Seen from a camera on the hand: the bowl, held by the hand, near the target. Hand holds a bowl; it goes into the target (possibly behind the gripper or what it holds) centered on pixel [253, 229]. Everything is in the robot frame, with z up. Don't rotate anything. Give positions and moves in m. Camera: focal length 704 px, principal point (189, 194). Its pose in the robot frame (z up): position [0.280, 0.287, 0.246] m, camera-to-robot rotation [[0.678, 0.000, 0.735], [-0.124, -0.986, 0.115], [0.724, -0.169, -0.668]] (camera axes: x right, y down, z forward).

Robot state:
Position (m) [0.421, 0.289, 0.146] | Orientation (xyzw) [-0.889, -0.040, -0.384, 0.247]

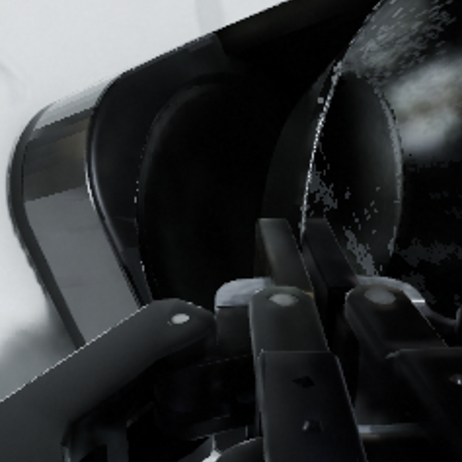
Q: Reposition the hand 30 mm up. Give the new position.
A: [0.421, 0.289, 0.176]
